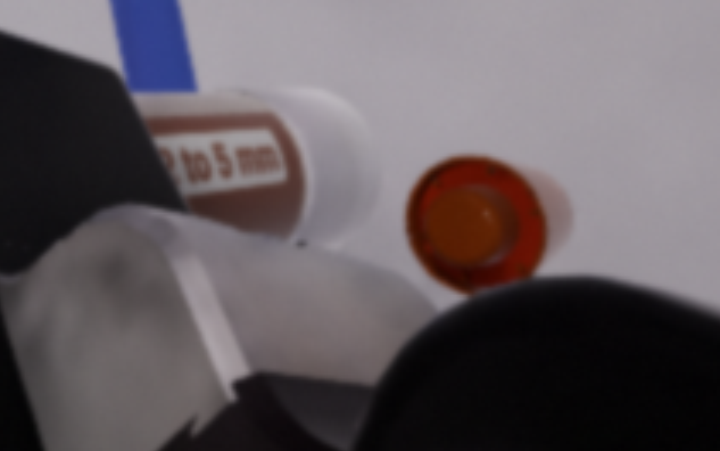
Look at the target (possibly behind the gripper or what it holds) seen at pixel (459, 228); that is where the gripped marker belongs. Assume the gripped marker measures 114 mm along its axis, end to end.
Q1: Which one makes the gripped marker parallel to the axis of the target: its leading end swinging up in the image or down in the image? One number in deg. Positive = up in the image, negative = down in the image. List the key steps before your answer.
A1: Leading end at [306, 168]
20 mm back along its center line: [210, 181]
If it were straight, that would be at [214, 176]
The difference has a component of 4.4 px down in the image
At about 10.42 px/mm, that's 4.4 / 10.42 = 0.4 mm
Its rear end leans asin(0.4 / 20) = 1° that way, so its leading end points up in the image
Answer: -1
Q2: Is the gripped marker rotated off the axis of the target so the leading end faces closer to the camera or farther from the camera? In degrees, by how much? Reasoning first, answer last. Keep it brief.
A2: Leading end at [306, 168]
20 mm back along its center line: [210, 181]
If it were straight, that would be at [214, 176]
The difference has a component of 4.8 px farther from the camera
At about 8.89 px/mm, that's 4.8 / 8.89 = 0.5 mm
Its rear end leans asin(0.5 / 20) = 1° that way, so its leading end points closer to the camera
Answer: closer, 1°
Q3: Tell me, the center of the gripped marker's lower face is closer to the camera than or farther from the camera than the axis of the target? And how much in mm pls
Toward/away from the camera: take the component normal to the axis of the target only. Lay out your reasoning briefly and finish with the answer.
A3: Leading end at [306, 168], target at [459, 228]
Gap along the axis ≈ 32.9 mm
Pushed straight on, it lands at [416, 159]
Its miss has a component of 27.8 px farther from the camera
Scale that way ≈ 7.39 px/mm
Offset = 27.8 / 7.39 = 3.8 mm
Answer: farther, 3.8 mm
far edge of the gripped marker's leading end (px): [238, 181]
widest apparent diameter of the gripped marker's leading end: 164 px
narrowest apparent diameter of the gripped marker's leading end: 145 px
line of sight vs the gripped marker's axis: 28°
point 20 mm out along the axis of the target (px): [401, 242]
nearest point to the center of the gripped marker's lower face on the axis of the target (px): [355, 253]
